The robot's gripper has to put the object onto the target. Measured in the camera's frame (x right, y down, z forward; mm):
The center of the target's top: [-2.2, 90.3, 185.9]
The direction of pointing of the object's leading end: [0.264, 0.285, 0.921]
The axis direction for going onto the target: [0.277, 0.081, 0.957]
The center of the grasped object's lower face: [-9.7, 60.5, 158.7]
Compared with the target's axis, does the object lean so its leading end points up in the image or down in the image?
down
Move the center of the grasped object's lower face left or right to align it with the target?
left
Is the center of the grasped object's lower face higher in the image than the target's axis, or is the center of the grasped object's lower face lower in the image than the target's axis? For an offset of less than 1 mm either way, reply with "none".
higher
